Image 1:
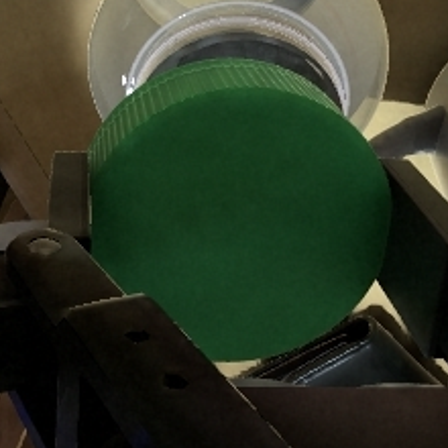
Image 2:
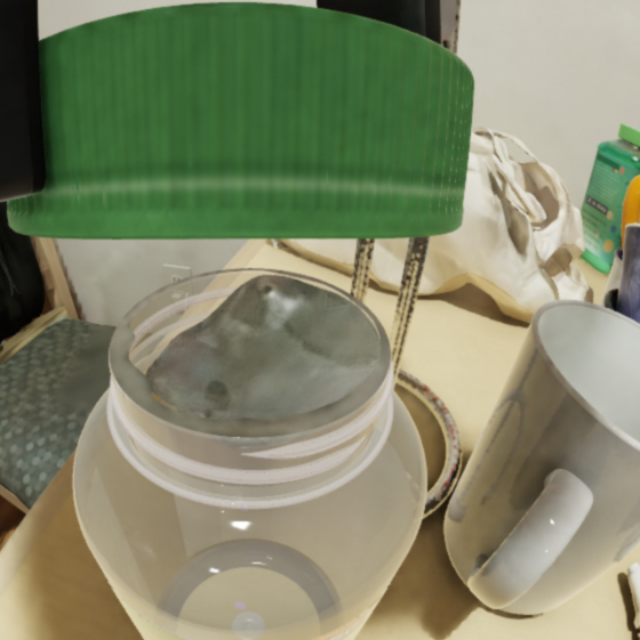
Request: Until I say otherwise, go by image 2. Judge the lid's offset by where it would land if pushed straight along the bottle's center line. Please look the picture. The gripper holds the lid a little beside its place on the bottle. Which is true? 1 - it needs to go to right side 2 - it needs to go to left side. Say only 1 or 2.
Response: 1
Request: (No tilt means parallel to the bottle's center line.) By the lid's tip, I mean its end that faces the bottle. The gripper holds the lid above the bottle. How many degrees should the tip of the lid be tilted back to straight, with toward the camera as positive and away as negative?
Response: -12.1°
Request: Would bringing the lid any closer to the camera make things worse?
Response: Yes
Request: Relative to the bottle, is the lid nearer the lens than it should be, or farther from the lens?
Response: Nearer
